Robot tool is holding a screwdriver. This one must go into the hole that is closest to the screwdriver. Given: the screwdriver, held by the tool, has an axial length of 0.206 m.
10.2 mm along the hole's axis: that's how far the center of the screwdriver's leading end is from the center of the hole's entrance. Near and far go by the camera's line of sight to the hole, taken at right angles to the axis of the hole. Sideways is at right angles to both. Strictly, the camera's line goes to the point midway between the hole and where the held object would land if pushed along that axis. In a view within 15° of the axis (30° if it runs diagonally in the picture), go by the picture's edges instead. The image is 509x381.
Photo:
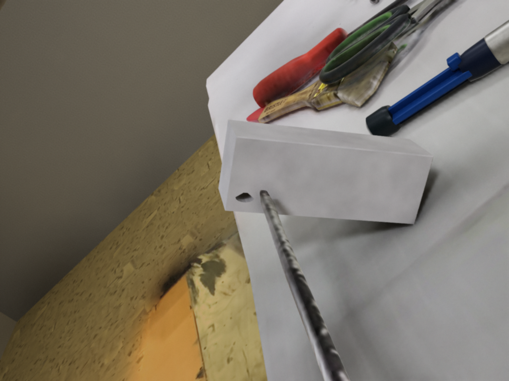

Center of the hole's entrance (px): (244, 197)
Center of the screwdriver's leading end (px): (263, 191)
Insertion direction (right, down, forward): [-0.17, -0.38, 0.91]
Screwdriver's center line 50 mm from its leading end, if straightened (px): (291, 249)
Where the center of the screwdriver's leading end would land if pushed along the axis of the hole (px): (258, 181)
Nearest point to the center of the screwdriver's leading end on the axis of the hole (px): (248, 207)
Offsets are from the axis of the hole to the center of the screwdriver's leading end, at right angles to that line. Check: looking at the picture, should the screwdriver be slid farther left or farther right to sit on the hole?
Farther left
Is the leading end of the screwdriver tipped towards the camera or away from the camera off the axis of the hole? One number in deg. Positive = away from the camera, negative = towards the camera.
2
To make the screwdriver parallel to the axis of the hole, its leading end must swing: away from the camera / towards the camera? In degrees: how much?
Towards, 2 degrees
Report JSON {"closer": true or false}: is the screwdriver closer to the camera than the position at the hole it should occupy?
{"closer": true}
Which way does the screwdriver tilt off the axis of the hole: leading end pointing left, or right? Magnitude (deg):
Right, 2 degrees
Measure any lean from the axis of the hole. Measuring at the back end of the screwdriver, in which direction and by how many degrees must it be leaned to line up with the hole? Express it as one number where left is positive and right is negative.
-2°
